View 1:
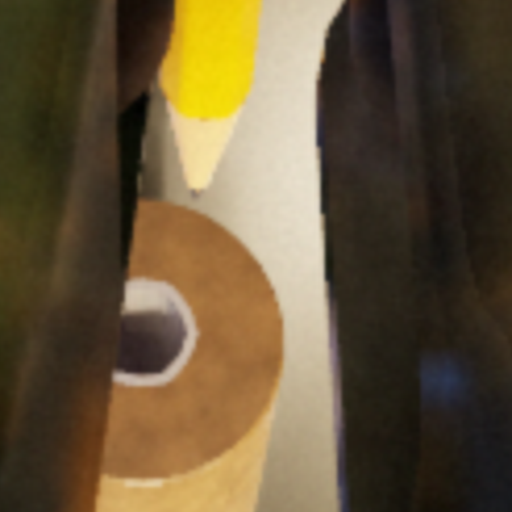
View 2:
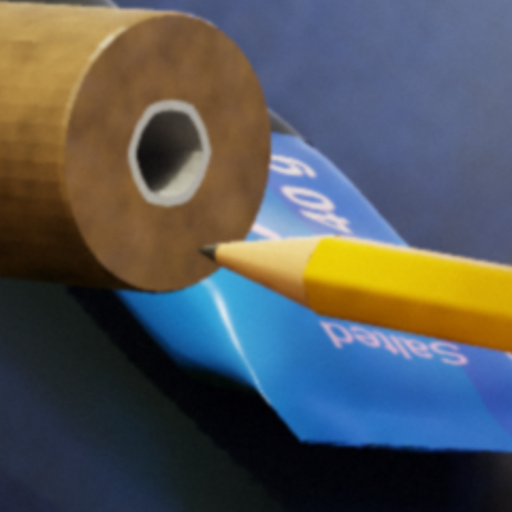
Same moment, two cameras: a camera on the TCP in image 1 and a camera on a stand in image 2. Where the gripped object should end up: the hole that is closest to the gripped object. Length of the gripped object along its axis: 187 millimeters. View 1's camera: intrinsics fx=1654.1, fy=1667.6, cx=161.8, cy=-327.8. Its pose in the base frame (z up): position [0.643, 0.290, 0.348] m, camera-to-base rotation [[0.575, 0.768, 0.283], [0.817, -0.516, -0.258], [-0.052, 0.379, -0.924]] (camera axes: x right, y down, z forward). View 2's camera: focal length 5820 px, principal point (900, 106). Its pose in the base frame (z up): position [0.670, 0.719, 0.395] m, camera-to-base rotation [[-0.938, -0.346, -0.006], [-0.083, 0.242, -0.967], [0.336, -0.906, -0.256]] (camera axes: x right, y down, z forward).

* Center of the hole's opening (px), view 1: (141, 331)
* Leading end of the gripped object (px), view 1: (195, 198)
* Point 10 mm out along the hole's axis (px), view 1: (144, 279)
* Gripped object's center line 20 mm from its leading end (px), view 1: (207, 59)
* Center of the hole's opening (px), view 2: (169, 153)
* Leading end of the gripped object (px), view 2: (200, 250)
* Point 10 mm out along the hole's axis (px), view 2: (246, 159)
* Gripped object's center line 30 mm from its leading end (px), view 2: (440, 296)
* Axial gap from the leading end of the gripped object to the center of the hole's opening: 0.0089 m
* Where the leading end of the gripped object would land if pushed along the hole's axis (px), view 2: (131, 243)
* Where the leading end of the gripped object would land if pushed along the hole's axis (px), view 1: (191, 246)

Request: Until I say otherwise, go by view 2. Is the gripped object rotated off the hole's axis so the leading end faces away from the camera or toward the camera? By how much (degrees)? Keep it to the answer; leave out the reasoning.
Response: 0°

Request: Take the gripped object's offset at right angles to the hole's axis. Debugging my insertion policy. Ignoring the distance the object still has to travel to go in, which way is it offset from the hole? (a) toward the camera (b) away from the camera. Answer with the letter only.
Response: a

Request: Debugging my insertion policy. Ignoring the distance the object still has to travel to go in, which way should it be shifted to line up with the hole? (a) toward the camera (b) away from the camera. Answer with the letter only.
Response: b

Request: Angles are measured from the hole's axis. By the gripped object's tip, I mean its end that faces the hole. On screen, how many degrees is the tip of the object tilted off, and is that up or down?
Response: 4°, up
